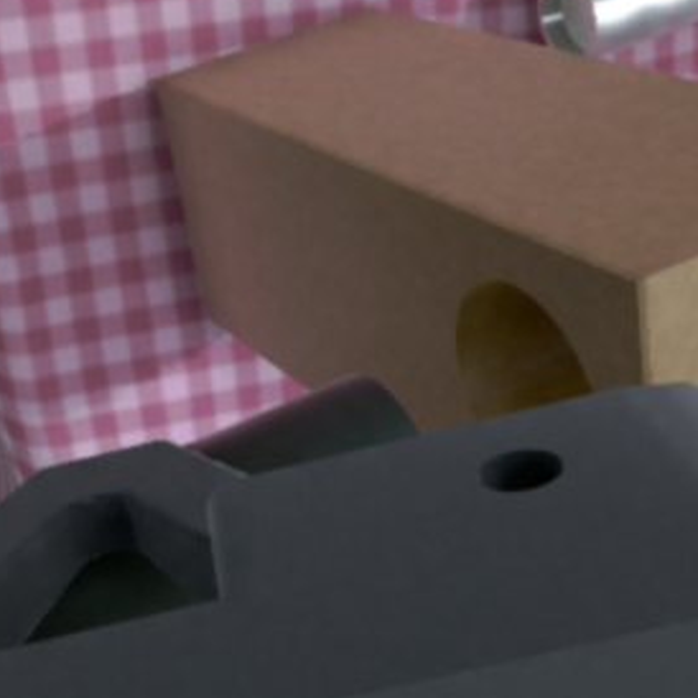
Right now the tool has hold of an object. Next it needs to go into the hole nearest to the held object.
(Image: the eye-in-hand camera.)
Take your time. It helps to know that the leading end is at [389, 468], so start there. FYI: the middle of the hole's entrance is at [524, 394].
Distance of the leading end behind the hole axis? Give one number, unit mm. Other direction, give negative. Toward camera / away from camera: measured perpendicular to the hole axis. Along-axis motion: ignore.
-3.1
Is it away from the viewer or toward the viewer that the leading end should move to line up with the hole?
away
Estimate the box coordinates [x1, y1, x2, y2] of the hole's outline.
[456, 279, 602, 507]
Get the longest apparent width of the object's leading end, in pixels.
204 px
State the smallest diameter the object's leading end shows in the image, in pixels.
80 px
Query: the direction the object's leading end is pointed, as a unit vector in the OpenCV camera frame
[0.90, -0.38, 0.23]
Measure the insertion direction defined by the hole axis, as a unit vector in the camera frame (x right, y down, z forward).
[0.90, -0.36, 0.23]
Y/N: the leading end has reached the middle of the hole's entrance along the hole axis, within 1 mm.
no
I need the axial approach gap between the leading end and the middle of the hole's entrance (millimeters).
19.0 mm
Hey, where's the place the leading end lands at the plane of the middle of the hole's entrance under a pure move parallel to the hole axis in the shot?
[543, 403]
